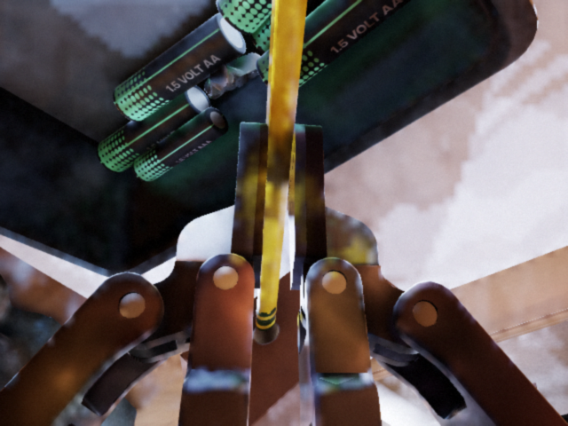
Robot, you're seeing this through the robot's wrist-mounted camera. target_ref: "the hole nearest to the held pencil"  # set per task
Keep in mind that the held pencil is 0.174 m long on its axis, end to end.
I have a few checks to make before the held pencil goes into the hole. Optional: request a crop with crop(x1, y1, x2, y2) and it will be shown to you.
crop(220, 270, 320, 370)
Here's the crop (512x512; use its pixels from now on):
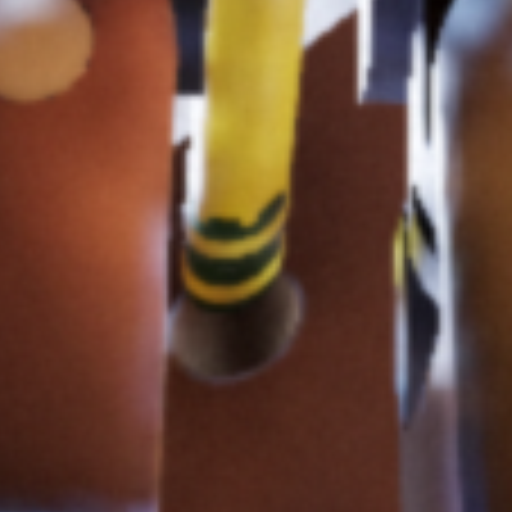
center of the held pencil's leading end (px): [235, 280]
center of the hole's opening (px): [235, 320]
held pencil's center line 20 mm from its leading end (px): [245, 138]
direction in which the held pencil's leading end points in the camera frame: [-0.06, 0.66, 0.75]
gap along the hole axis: 3 mm
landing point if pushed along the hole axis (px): [233, 299]
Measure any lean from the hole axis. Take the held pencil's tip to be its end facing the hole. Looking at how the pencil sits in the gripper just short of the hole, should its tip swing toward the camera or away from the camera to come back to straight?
Its tip should swing 3° toward the camera.
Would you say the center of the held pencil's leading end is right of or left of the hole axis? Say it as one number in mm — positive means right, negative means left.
0
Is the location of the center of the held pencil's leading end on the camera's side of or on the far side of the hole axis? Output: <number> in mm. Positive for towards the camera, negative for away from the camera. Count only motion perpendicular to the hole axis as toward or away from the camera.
-2
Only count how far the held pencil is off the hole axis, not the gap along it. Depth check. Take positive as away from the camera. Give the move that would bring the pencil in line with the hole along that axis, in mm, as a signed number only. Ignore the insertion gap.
-2
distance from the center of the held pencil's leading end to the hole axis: 2 mm
